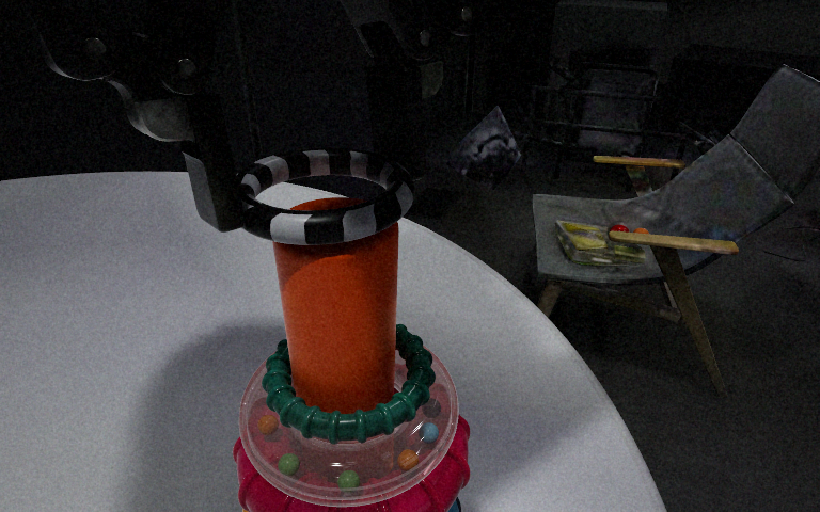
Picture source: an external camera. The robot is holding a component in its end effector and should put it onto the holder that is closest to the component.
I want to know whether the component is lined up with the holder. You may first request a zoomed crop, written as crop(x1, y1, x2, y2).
crop(210, 60, 500, 350)
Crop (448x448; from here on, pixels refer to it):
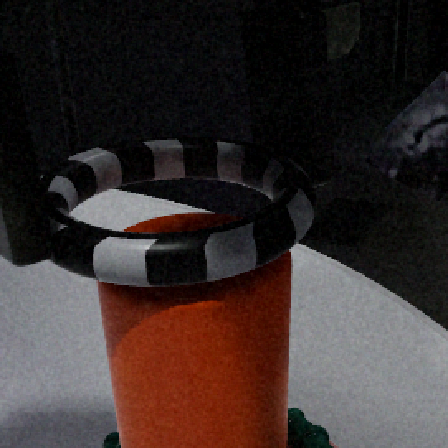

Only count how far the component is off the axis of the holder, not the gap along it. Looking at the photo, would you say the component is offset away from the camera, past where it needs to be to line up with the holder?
Yes

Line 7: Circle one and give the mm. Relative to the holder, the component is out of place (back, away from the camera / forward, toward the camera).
Back, away from the camera, 8 mm

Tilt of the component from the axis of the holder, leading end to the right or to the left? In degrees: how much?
0°
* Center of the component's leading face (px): [172, 224]
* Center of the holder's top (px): [193, 247]
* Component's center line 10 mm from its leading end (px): [169, 181]
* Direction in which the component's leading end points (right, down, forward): [-0.01, 0.86, 0.52]
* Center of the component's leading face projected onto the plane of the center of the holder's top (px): [172, 231]
